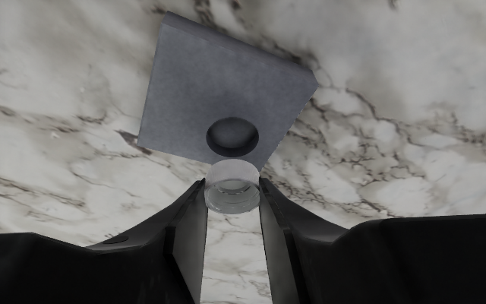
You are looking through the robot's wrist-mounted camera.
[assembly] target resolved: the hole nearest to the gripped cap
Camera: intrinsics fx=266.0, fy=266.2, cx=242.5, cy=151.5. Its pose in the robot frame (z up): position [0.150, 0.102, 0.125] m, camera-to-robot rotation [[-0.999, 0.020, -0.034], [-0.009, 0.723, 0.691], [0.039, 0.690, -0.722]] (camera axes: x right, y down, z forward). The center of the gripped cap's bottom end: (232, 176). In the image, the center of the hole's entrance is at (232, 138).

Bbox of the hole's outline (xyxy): [206, 117, 258, 157]
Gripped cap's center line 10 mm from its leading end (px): (233, 191)
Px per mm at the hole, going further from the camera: 1.3
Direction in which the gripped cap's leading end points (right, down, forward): [-0.05, -0.68, 0.73]
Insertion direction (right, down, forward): [-0.04, -0.69, 0.72]
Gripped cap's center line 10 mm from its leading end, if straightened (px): (232, 191)
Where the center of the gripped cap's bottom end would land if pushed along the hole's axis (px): (232, 146)
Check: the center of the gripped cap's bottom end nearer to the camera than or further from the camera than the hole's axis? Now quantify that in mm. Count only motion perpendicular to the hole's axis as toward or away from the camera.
Further, 6.8 mm
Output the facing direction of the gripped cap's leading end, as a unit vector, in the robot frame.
[0.01, 0.01, -1.00]
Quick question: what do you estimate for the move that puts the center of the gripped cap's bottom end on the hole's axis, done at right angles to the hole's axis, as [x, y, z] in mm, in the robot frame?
[-0.4, -6.8, 0.0]
